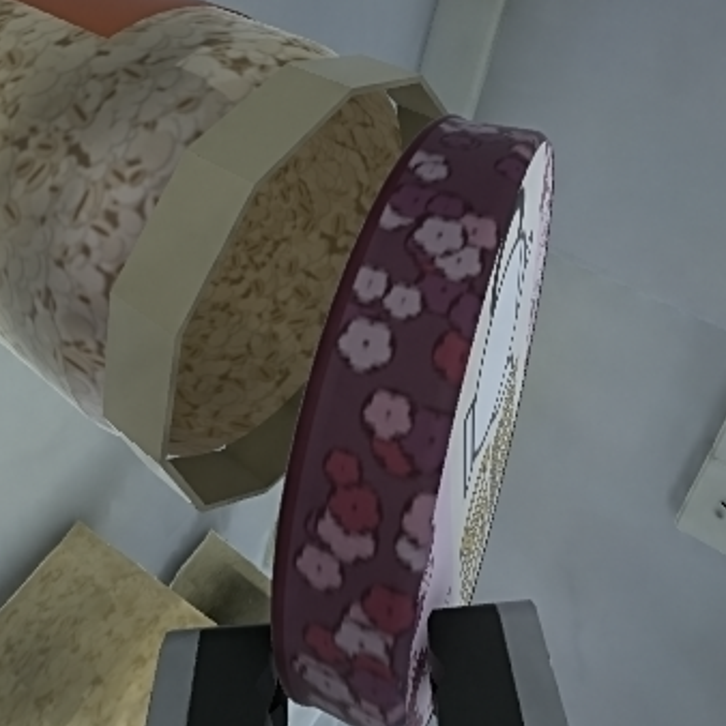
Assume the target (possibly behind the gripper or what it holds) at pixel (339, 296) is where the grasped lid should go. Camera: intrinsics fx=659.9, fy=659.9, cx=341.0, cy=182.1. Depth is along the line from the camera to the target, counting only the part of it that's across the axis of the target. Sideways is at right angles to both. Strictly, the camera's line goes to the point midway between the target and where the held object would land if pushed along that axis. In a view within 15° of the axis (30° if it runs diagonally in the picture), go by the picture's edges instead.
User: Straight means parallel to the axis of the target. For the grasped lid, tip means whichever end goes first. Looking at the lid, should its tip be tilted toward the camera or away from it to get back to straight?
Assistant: away
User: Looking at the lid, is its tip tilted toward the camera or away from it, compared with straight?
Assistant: toward
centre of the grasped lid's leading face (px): (402, 382)
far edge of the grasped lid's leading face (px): (444, 401)
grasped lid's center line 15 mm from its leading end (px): (480, 405)
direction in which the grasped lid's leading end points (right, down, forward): [-0.91, -0.18, 0.38]
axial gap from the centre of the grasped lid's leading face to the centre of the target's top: 19.8 mm
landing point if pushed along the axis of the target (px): (321, 332)
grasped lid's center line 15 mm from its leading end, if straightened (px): (473, 424)
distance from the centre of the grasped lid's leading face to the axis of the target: 8.3 mm
